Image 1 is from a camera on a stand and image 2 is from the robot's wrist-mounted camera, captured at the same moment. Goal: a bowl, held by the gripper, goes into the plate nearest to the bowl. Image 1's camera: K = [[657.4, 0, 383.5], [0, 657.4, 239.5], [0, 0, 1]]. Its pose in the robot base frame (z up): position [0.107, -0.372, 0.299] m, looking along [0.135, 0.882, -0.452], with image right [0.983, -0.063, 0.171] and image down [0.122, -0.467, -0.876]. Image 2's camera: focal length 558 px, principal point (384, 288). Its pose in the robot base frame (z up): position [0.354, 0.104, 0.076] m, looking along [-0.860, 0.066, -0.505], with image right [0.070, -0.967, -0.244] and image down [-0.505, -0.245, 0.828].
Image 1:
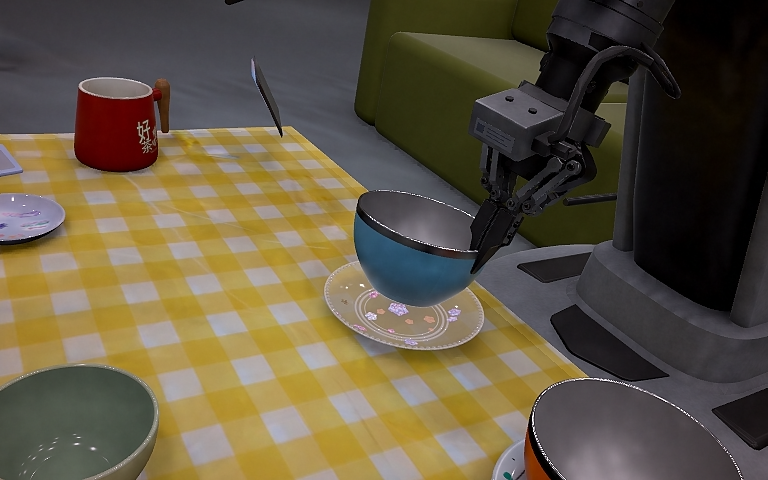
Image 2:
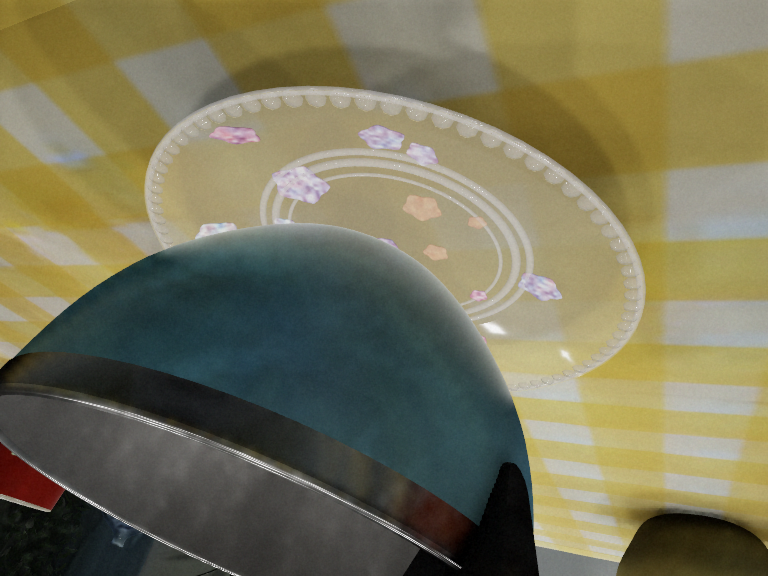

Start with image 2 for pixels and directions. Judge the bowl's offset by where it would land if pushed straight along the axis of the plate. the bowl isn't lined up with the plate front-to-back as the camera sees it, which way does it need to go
forward, toward the camera
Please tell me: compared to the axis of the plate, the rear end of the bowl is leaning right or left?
left
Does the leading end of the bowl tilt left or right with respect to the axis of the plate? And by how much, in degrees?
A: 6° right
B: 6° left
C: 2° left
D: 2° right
A
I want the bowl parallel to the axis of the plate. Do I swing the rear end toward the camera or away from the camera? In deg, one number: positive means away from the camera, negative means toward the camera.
+6
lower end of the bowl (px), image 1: (404, 287)
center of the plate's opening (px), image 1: (404, 298)
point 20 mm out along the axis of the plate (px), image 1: (408, 279)
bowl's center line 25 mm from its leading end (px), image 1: (412, 263)
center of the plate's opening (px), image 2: (380, 291)
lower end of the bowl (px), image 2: (352, 308)
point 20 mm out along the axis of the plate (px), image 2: (363, 350)
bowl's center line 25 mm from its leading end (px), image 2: (320, 379)
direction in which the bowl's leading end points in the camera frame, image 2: [0.32, -0.74, 0.59]
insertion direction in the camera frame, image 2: [0.24, -0.83, 0.51]
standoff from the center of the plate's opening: 7.4 mm
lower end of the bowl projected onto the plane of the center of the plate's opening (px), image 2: (359, 287)
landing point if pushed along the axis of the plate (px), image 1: (403, 294)
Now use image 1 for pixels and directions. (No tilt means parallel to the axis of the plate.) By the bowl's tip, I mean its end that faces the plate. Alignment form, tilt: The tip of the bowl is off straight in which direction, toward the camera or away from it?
The tip is off straight by 6° toward the camera.
